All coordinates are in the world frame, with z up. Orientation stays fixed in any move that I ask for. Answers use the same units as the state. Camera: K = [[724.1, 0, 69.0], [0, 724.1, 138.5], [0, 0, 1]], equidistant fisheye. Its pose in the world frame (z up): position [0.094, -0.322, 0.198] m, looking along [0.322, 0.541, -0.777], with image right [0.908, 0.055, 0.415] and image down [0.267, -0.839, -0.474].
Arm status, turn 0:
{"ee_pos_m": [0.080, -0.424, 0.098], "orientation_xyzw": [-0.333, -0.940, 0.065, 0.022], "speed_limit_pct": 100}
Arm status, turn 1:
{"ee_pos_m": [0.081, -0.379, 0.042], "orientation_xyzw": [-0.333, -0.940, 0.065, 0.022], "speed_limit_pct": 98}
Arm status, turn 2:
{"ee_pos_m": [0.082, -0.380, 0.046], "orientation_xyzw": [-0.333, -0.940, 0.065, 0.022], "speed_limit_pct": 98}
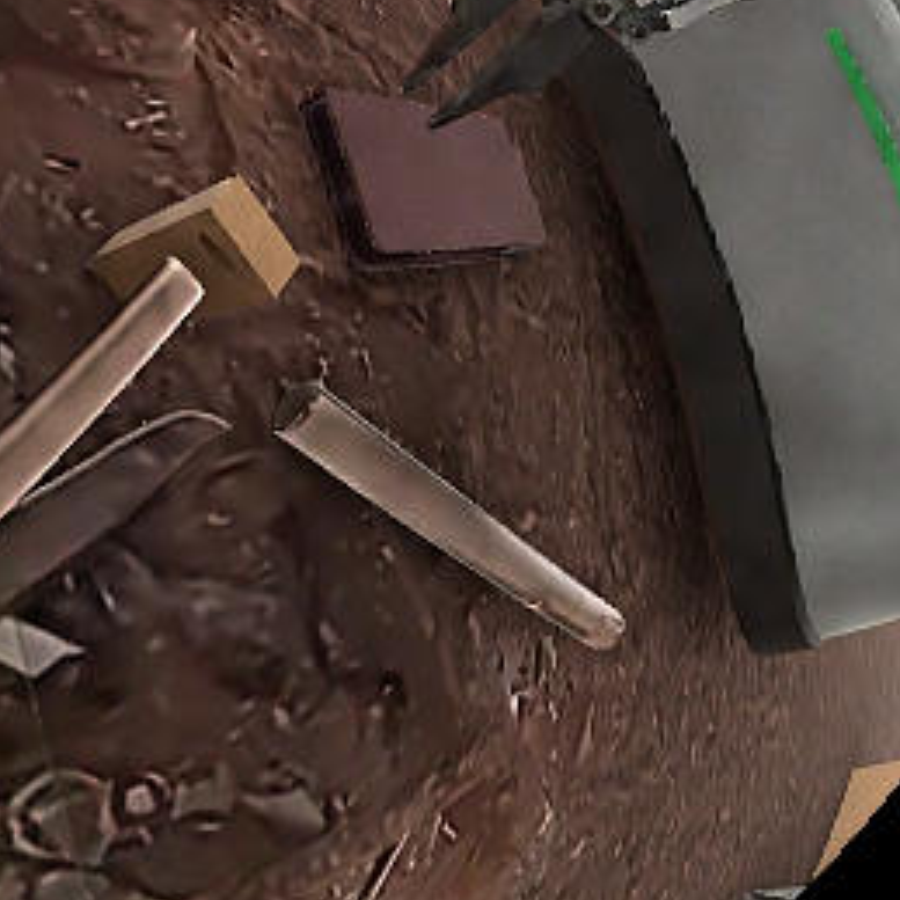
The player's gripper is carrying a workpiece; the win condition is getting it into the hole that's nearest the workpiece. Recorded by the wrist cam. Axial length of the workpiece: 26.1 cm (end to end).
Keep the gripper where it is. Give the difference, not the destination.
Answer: [0.000, 0.000, 0.000]

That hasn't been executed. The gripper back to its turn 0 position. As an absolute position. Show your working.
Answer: Now at [0.082, -0.380, 0.046]
Move by [-0.002, -0.044, 0.052]
x: 0.082 - 0.002 = 0.080
y: -0.380 - 0.044 = -0.424
z: 0.046 + 0.052 = 0.098
Answer: [0.080, -0.424, 0.098]
